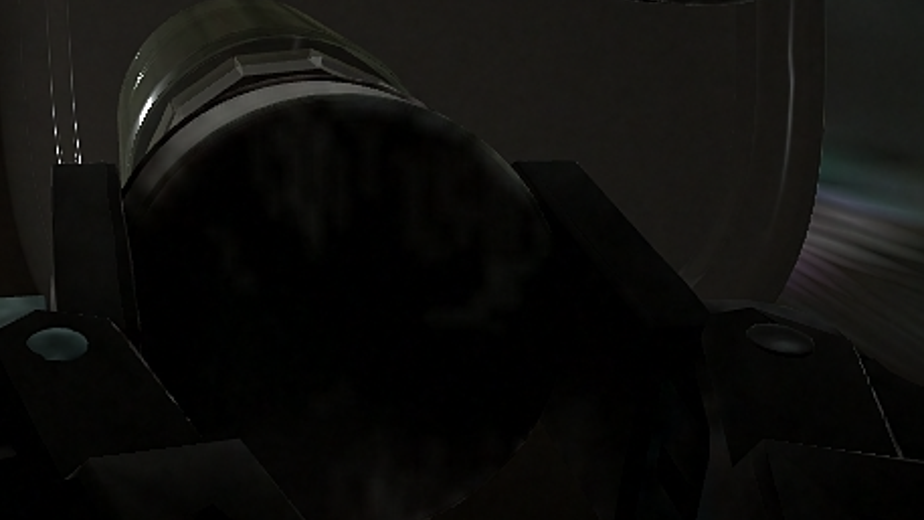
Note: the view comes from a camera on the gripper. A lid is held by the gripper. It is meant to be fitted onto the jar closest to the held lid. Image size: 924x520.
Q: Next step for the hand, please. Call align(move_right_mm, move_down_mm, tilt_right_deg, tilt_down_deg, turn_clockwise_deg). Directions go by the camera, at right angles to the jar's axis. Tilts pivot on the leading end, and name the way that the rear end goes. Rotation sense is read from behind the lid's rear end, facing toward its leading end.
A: align(1.6, -2.4, -3, 2, 0)
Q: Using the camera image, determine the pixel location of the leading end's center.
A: (310, 288)
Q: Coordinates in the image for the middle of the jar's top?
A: (293, 209)
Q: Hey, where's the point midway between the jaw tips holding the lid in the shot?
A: (295, 243)
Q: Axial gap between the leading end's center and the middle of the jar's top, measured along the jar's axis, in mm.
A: Unclear when looking along the axis: roughly 17 to 38 mm. A look from the side would settle it.
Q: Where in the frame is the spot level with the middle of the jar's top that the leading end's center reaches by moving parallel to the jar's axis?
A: (279, 229)
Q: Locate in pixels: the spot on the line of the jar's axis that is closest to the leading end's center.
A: (327, 265)
